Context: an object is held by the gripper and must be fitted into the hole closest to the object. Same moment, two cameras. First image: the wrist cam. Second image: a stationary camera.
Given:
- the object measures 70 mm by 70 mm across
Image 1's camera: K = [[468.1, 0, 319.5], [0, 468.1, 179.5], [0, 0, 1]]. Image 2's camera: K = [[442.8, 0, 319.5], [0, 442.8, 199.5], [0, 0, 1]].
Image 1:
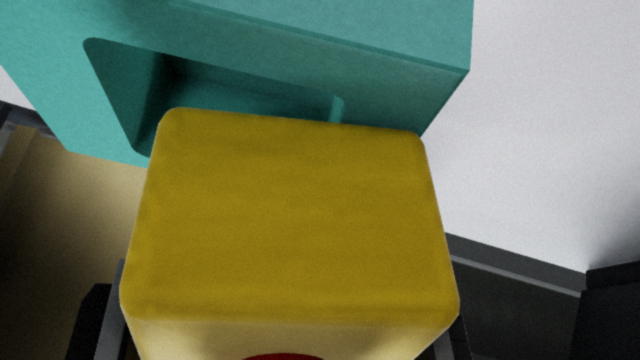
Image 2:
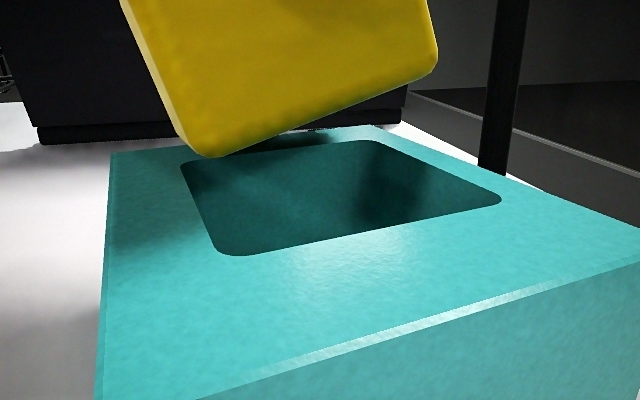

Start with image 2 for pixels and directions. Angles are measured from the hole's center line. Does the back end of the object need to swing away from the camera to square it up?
No
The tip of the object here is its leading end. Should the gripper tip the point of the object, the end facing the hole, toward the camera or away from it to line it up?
Away from it
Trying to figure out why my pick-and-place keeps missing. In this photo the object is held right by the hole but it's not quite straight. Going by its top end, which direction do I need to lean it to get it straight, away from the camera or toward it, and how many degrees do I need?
Toward the camera, 4°
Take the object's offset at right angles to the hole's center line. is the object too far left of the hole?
yes
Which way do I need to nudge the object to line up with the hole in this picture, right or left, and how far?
Right, 7.4 mm
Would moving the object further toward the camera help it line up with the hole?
Yes
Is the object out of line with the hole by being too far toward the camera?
No
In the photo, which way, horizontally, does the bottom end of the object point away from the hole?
Right
